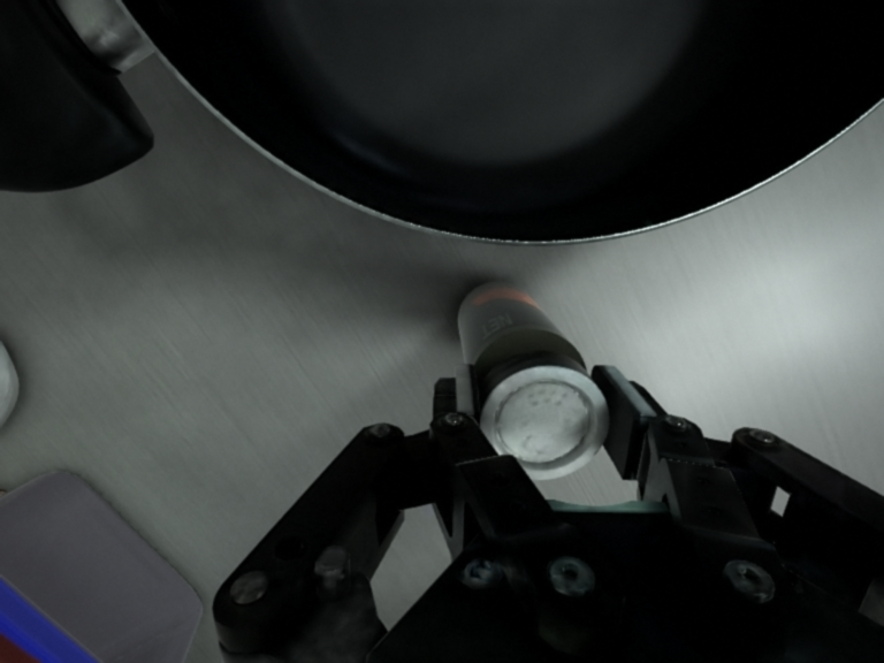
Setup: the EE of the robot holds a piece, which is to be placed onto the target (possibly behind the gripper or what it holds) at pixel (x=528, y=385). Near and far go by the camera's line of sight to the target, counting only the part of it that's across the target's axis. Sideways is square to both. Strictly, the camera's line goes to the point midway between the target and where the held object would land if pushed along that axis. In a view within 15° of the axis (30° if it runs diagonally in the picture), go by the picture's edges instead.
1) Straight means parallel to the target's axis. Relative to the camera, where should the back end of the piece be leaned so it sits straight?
Toward the camera
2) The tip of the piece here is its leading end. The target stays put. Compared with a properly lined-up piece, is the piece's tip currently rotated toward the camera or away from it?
The tip is rotated 3.8° toward the camera.
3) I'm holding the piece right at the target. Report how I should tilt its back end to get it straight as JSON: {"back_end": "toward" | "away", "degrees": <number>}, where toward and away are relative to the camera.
{"back_end": "toward", "degrees": 3.8}
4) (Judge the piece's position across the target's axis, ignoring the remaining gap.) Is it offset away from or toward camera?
Away
